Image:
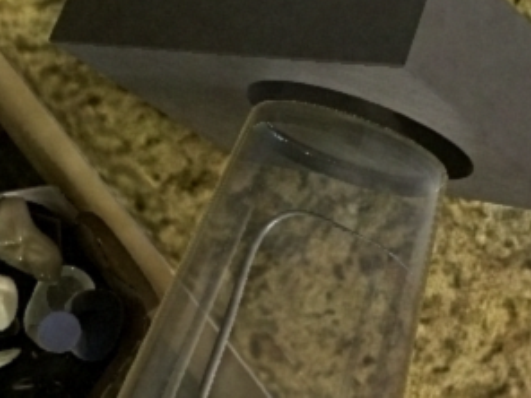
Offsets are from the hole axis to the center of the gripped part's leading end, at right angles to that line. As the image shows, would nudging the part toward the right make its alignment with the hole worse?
No
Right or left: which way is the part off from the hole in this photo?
It's off to the left.
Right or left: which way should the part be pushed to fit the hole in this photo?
It should be pushed to the right.
